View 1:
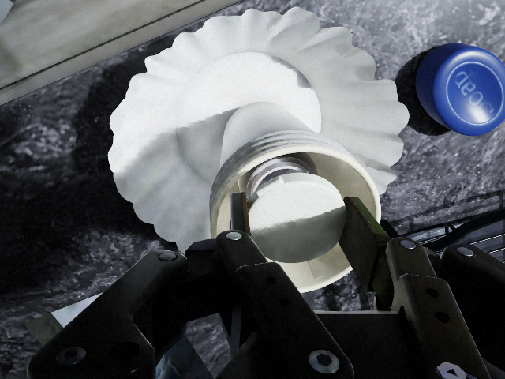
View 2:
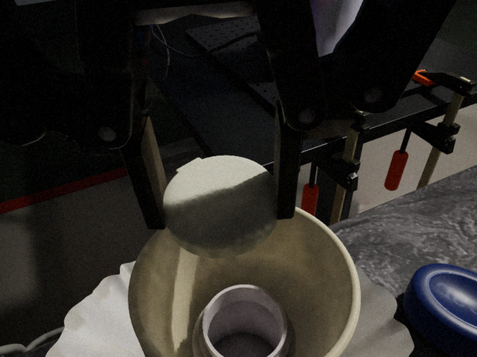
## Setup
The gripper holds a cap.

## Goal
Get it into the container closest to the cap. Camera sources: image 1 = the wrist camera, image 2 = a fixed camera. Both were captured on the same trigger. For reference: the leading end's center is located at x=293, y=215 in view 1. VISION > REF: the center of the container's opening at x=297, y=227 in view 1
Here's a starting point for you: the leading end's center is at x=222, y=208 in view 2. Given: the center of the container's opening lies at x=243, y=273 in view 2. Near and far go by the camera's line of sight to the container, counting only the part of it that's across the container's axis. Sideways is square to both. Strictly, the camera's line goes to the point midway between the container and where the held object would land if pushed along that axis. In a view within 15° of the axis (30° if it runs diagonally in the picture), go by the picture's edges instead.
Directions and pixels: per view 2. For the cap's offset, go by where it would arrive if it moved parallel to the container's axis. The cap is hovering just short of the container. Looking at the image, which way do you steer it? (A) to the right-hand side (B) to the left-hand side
A

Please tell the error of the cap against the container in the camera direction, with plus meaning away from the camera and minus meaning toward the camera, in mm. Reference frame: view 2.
+17.5 mm

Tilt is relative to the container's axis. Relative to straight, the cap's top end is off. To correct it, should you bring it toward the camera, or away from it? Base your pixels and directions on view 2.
away
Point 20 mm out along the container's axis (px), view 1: x=306, y=250
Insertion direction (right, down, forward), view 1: [-0.11, -0.44, 0.89]
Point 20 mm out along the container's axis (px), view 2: x=242, y=239
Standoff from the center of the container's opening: 17.8 mm
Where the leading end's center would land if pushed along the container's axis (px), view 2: x=224, y=238
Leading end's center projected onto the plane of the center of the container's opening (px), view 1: x=286, y=196

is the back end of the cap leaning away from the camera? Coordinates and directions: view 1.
yes
